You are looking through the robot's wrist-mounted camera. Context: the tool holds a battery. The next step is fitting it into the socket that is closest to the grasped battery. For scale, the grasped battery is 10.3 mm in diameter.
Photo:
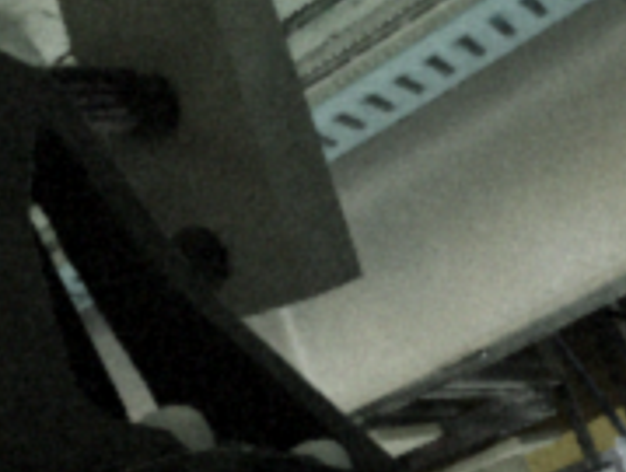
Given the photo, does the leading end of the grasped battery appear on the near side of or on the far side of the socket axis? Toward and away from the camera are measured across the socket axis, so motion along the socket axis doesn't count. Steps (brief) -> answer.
Leading end at [121, 98], socket at [148, 109]
Gap along the axis ≈ 2.7 mm
Pushed straight in, it lands at [131, 97]
Its miss has a component of 16.9 px to the far side
Scale that way ≈ 5.25 px/mm
Offset = 16.9 / 5.25 = 3.2 mm
=> Far side
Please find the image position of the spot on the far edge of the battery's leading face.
[94, 99]
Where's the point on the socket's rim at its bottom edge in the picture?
[150, 145]
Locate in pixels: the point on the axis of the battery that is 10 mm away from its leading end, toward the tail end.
[87, 99]
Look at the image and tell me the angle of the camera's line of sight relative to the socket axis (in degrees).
33
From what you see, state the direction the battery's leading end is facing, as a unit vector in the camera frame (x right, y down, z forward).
[0.47, -0.04, 0.88]
